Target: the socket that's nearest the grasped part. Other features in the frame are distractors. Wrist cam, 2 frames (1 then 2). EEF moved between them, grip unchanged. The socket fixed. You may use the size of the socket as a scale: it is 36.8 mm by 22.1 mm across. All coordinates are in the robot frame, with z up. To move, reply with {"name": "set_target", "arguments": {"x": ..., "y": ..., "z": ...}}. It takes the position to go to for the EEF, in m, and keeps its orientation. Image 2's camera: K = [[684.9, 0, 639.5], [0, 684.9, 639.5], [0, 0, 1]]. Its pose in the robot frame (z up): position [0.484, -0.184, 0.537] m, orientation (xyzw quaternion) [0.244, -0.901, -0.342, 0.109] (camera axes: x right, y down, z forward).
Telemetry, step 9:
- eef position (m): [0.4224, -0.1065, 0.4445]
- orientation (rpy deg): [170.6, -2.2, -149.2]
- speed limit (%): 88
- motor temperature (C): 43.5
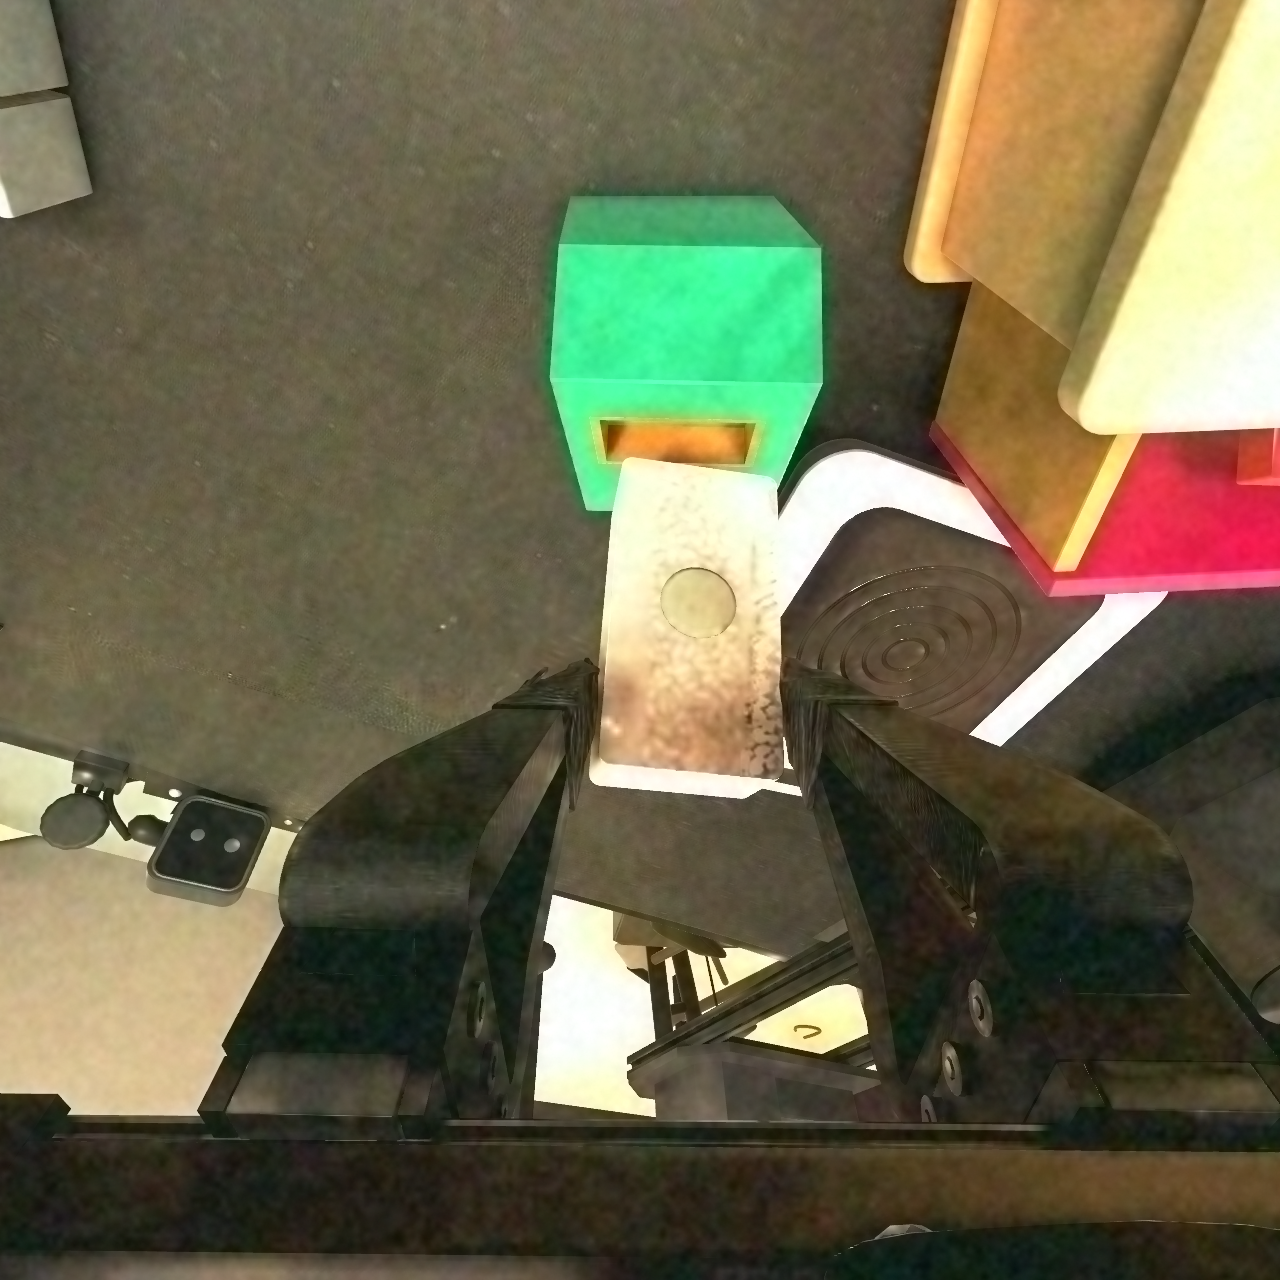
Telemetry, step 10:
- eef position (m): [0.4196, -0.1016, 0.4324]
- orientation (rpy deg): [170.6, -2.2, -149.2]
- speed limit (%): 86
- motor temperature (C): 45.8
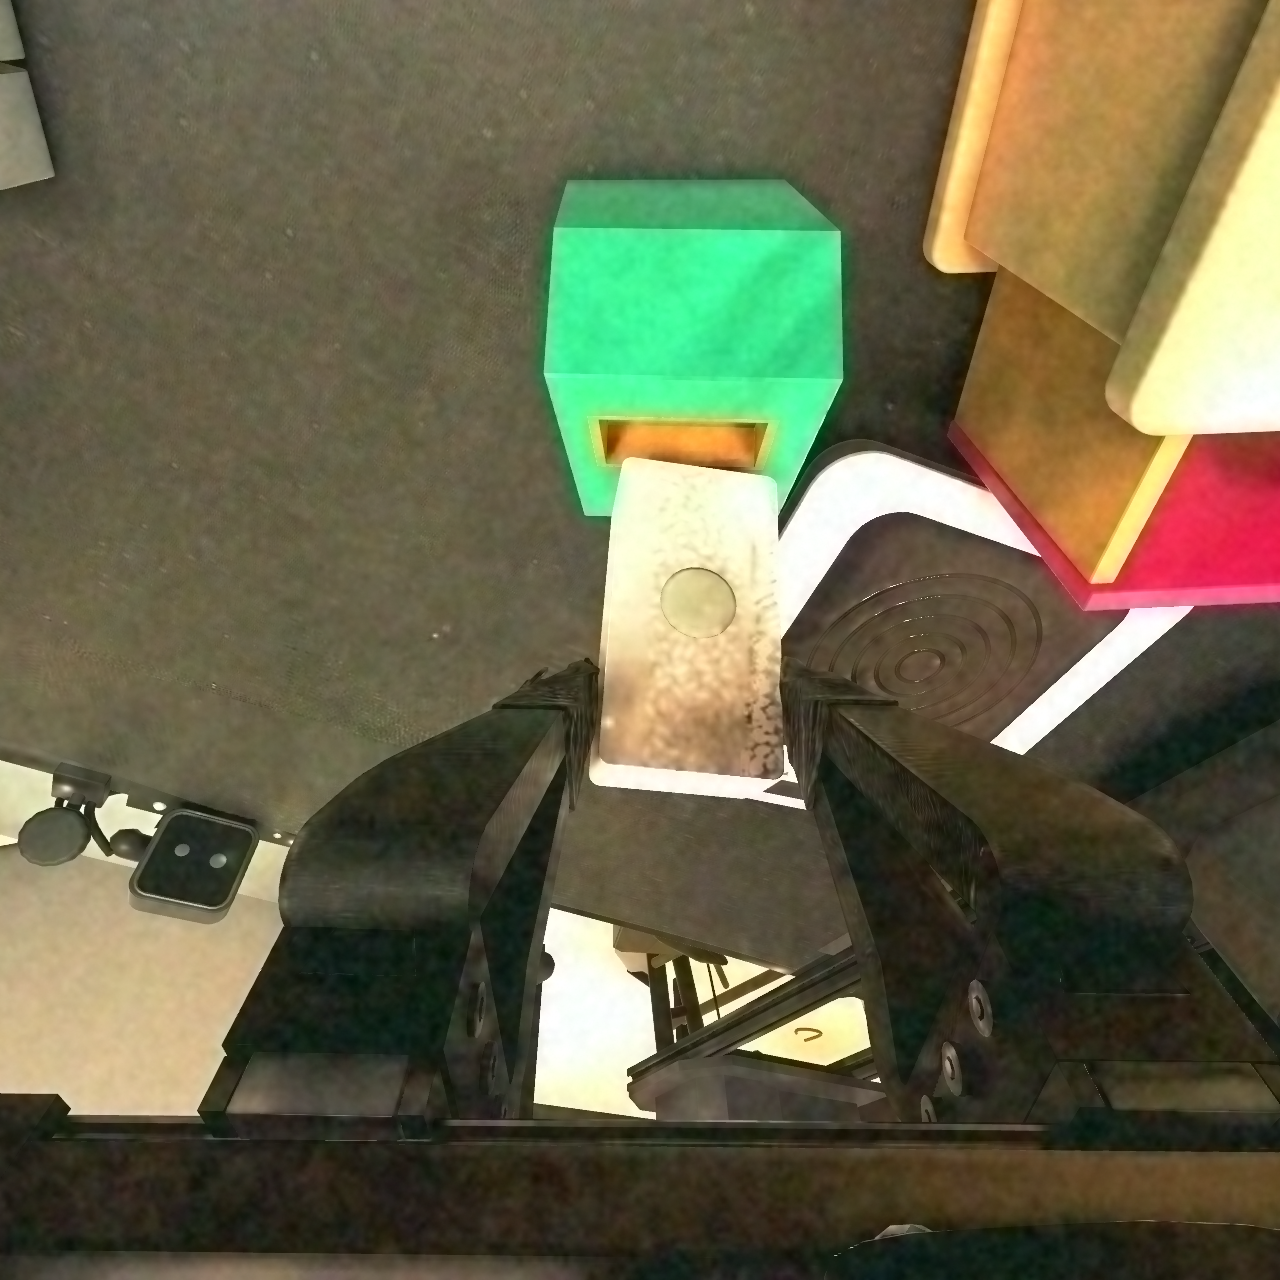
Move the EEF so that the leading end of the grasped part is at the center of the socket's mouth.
{"name": "set_target", "arguments": {"x": 0.4280, "y": -0.1103, "z": 0.4310}}
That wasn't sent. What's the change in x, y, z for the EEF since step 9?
[-0.0028, 0.0049, -0.0121]
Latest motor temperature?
45.8 C
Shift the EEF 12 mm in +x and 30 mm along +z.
{"name": "set_target", "arguments": {"x": 0.4316, "y": -0.1016, "z": 0.4624}}
